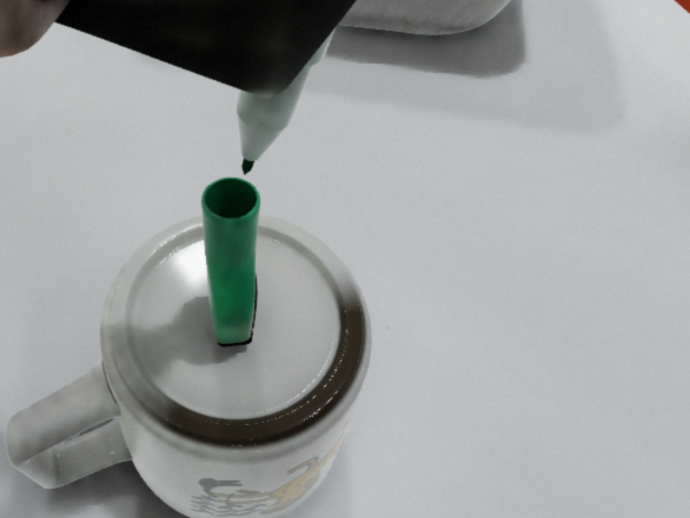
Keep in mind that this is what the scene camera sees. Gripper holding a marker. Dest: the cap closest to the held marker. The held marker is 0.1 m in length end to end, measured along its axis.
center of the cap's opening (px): (230, 197)
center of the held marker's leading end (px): (244, 175)
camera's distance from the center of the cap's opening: 8.4 cm
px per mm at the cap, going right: 5.5
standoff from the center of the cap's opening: 0.54 cm
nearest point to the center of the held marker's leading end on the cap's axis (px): (231, 176)

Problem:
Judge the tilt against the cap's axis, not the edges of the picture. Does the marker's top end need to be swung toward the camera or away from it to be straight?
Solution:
The top end needs to be swung away from the camera.

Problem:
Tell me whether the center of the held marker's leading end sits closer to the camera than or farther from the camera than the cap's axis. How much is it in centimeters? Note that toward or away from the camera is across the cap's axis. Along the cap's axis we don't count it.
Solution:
farther, 0.04 cm

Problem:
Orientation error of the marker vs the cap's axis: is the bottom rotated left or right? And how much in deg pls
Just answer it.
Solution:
left, 10 degrees

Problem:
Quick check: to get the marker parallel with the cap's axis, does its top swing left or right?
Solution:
left
